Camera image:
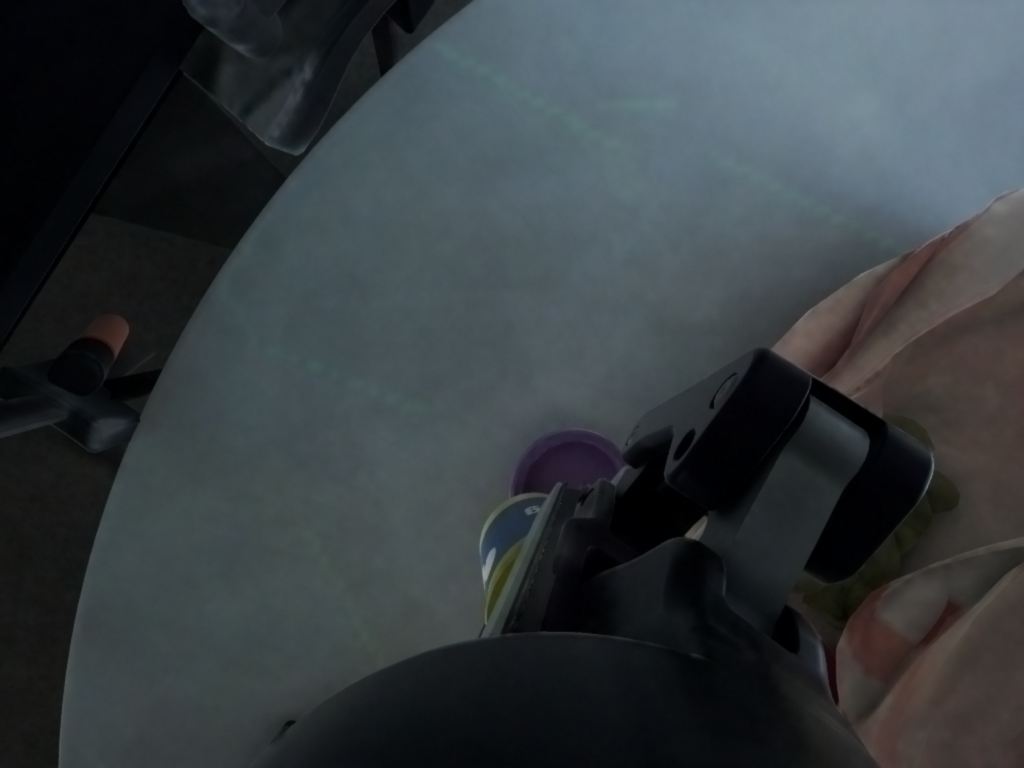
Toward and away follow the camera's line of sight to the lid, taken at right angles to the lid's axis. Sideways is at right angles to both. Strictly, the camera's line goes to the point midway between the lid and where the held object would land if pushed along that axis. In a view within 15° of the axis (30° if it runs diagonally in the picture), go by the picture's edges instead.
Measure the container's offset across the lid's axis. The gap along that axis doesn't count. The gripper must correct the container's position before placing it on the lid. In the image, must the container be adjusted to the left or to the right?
To the right
